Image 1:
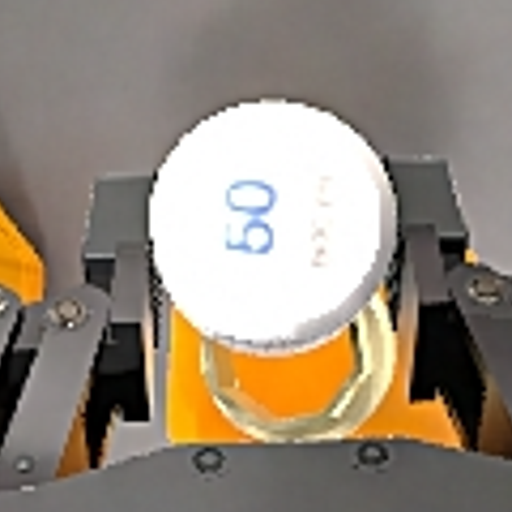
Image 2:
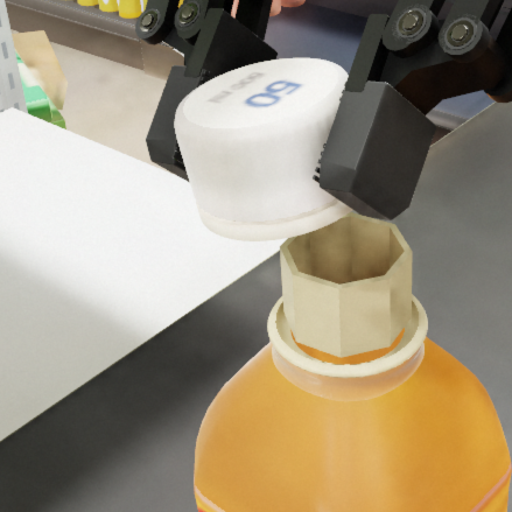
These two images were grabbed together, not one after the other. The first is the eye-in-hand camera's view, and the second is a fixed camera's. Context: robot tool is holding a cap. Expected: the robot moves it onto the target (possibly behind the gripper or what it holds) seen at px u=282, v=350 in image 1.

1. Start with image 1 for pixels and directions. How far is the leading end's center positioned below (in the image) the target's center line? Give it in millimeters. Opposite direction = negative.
-15
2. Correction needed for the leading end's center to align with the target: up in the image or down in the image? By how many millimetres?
15 mm down
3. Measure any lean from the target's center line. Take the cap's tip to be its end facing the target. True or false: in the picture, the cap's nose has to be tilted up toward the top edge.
True
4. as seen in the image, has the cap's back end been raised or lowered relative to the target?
it's been raised.
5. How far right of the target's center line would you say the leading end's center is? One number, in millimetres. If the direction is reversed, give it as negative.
1
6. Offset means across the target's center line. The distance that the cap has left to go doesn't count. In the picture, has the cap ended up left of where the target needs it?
No
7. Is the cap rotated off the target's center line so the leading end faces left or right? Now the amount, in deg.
9° left
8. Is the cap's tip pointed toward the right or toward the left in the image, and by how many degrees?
Toward the left, 9°
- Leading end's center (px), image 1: (271, 243)
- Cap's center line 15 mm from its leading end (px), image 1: (272, 226)
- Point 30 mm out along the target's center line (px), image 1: (250, 349)
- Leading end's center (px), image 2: (286, 193)
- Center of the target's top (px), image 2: (344, 248)
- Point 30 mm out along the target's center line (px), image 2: (341, 116)
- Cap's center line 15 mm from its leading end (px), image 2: (267, 120)
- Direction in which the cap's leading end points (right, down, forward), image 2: [0.21, 0.87, 0.45]
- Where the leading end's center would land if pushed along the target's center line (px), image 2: (291, 283)
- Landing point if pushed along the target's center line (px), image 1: (290, 254)
